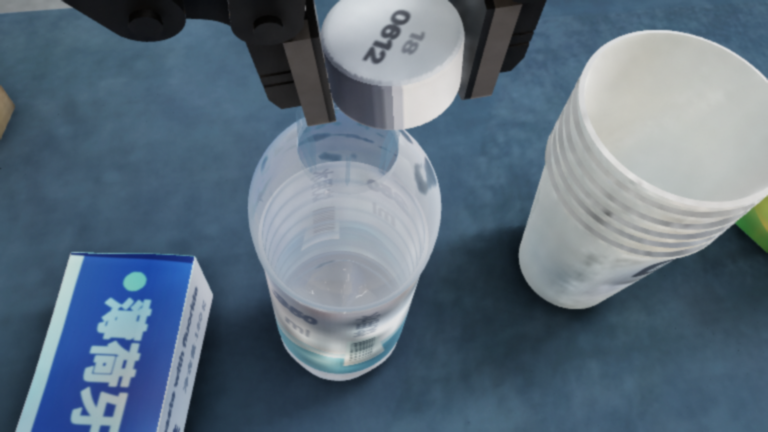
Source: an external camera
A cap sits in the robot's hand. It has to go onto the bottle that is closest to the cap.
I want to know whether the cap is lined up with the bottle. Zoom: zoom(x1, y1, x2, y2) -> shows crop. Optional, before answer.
zoom(210, 0, 570, 360)
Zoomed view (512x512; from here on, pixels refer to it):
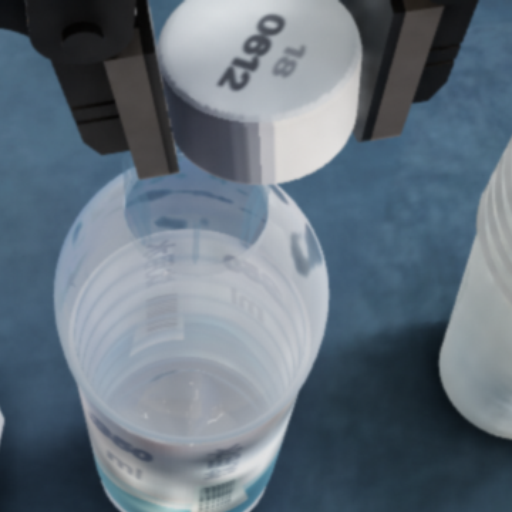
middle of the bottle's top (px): (198, 161)
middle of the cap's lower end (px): (261, 114)
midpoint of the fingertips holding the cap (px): (258, 87)
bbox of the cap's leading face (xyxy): [168, 46, 355, 189]
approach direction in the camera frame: [-0.07, 0.47, 0.88]
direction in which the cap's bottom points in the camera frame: [0.04, 0.50, 0.87]
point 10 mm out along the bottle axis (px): (200, 122)
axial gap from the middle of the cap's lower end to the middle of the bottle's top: 7 mm
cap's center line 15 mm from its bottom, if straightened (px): (270, 48)
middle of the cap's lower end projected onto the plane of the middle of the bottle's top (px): (257, 142)
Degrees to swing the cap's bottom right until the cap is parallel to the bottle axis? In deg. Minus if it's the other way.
-7
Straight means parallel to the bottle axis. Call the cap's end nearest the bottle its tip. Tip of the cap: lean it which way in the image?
Left
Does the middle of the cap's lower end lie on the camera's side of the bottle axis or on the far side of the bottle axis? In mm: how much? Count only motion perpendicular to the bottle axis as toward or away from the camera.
far side, 5 mm
